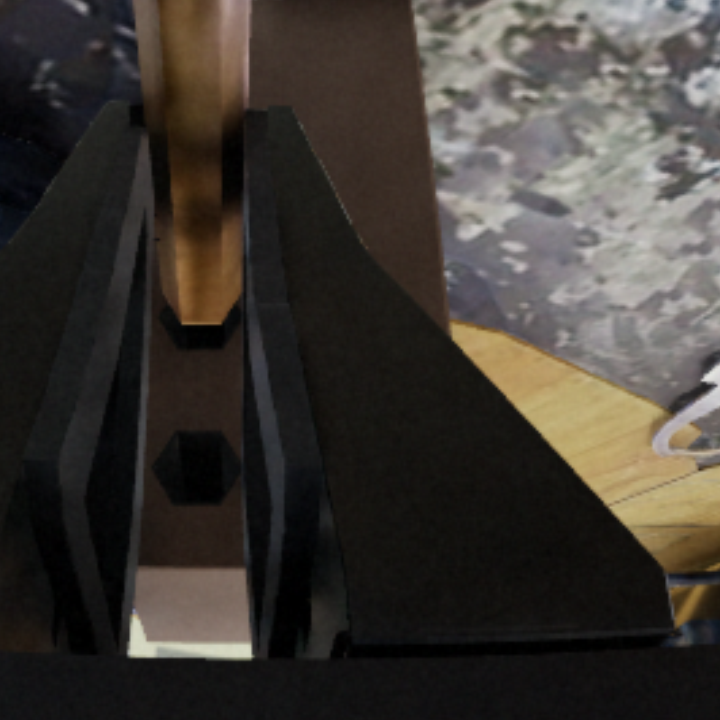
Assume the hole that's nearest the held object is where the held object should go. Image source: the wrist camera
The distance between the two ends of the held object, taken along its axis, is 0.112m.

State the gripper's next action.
Swing the held object's tail end 5° away from the viewer, pivoting on its leading end. Shift the held object 2.4 mm away from the viewer. Then slide it straight in.
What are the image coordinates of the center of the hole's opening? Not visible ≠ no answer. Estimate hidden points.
(201, 317)
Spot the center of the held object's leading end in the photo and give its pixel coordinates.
(201, 297)
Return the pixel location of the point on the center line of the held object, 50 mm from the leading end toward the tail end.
(191, 88)
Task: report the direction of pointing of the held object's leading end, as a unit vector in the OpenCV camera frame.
[0.04, 0.45, 0.89]
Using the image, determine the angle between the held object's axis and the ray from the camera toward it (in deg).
26°
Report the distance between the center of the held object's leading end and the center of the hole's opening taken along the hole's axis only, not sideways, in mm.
9.9 mm
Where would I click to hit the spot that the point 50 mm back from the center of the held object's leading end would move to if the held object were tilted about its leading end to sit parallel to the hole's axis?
(182, 59)
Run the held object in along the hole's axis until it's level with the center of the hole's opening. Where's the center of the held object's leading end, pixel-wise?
(204, 331)
